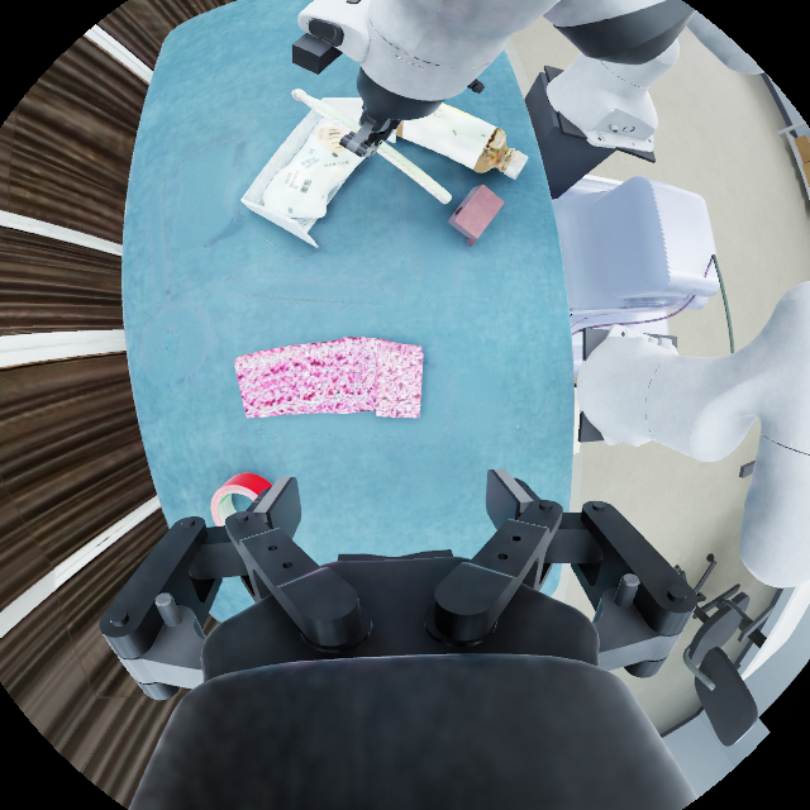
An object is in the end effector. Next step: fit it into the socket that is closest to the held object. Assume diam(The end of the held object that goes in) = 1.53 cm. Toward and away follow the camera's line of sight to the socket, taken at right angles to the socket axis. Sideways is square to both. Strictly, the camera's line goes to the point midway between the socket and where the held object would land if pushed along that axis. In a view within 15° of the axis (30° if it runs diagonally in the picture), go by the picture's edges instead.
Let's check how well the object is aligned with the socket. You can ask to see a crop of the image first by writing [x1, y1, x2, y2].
[360, 120, 490, 250]
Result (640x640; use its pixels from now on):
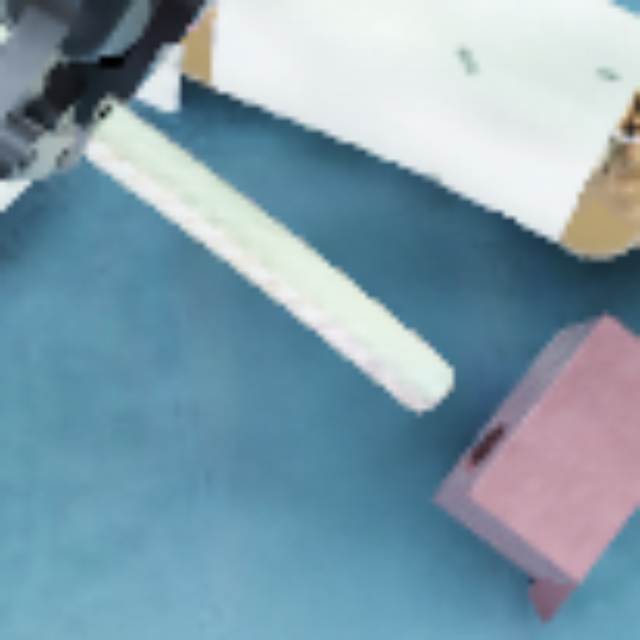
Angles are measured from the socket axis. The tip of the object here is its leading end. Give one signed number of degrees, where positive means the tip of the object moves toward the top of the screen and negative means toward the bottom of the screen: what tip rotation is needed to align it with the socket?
4
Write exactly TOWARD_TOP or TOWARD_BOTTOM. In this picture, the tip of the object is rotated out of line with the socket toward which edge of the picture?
TOWARD_BOTTOM
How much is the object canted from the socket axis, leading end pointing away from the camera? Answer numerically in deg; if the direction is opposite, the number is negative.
5
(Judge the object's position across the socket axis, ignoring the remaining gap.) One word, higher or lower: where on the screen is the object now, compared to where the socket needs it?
higher
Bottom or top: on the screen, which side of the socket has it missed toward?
top
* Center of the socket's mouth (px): (484, 448)
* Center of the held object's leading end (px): (437, 394)
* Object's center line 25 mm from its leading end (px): (364, 332)
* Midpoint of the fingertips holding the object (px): (70, 100)
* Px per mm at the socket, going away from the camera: 0.8
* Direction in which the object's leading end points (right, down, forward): [0.76, 0.42, 0.49]
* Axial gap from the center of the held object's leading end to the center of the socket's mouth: 1.74 cm
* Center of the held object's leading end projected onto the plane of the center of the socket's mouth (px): (490, 434)
